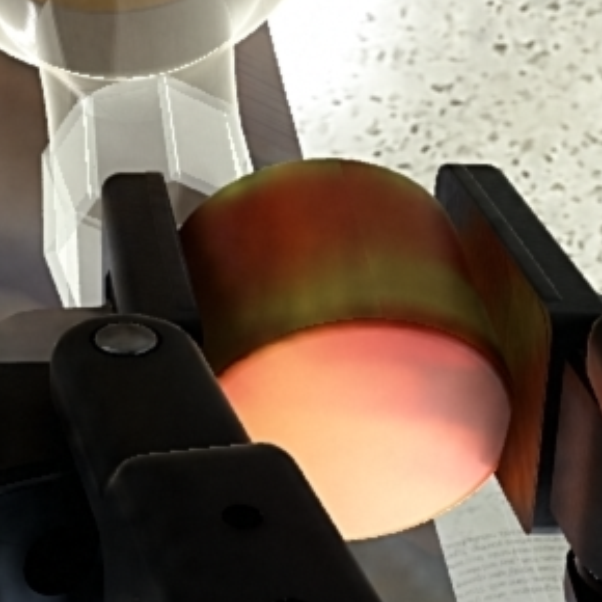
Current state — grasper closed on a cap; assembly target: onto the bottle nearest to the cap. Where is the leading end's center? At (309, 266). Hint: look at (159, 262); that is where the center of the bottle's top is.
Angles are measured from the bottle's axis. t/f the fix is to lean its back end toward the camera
true
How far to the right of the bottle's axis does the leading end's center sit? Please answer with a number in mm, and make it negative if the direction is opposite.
15.7
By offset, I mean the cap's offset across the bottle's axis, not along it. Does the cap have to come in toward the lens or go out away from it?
out
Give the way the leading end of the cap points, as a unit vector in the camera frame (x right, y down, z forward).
[-0.02, -0.57, 0.82]
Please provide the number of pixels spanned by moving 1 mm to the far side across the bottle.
7.0
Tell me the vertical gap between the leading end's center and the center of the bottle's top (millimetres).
8.6
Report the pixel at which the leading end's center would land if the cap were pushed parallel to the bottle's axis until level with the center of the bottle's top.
(296, 214)
